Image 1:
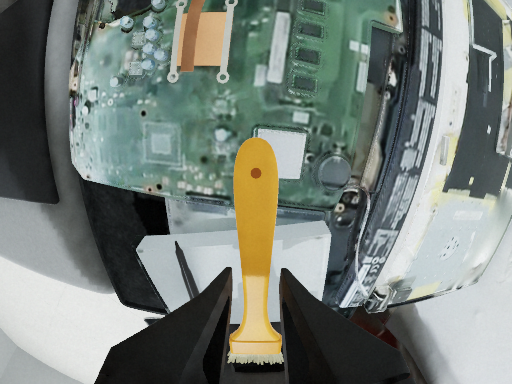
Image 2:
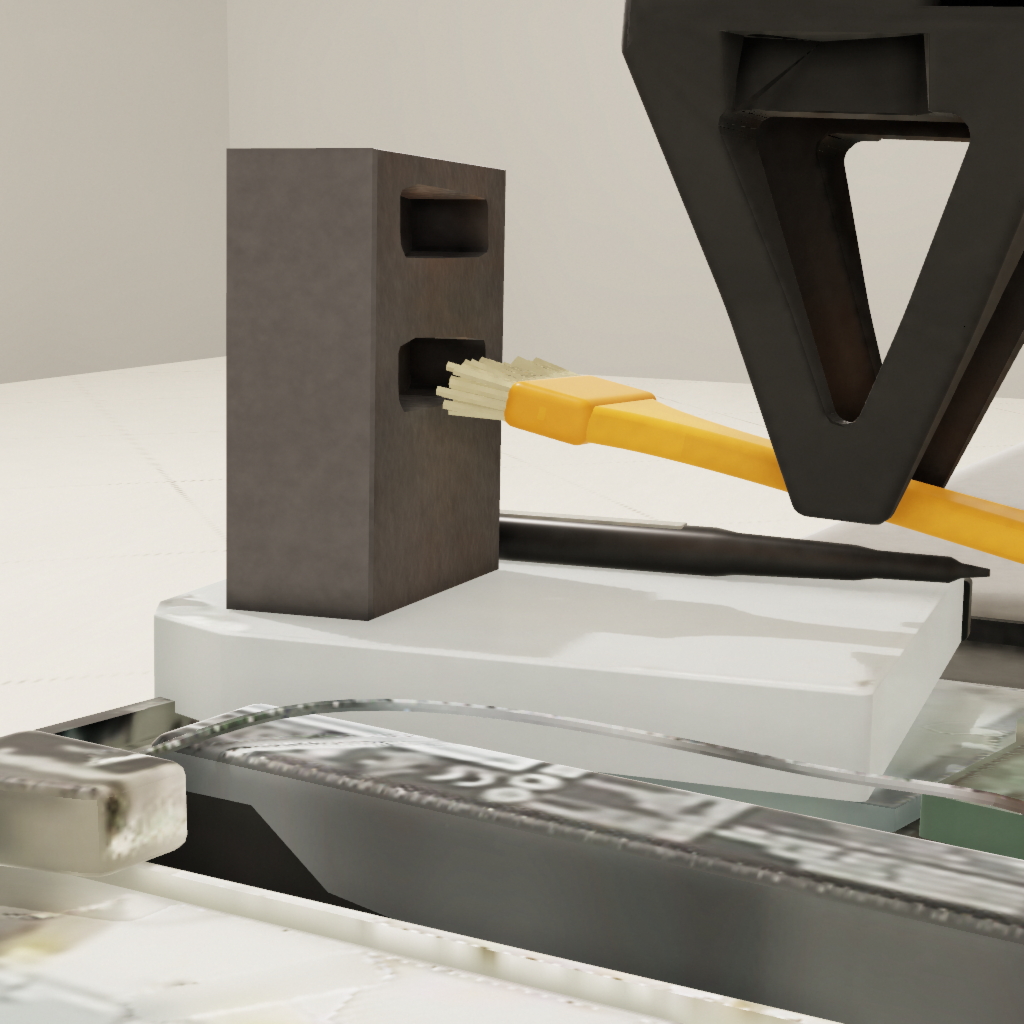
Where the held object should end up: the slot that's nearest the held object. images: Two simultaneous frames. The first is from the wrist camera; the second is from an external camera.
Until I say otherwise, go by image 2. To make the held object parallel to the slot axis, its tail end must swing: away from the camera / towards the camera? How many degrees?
Away, 5 degrees
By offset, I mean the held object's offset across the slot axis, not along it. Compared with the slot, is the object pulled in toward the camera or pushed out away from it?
Pushed out
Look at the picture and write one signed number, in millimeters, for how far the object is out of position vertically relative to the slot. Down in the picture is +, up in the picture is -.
+1.4 mm
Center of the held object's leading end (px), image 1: (255, 360)
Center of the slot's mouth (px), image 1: (259, 365)
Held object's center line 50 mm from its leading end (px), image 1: (255, 309)
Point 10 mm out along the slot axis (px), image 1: (258, 360)
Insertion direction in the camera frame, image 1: [0.10, 0.91, 0.40]
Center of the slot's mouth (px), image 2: (444, 370)
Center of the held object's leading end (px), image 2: (485, 380)
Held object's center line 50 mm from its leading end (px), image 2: (756, 458)
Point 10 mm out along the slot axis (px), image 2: (499, 372)
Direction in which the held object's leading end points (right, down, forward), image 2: [-0.88, -0.28, 0.39]
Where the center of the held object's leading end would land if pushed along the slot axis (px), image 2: (449, 379)
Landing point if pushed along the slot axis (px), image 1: (256, 363)
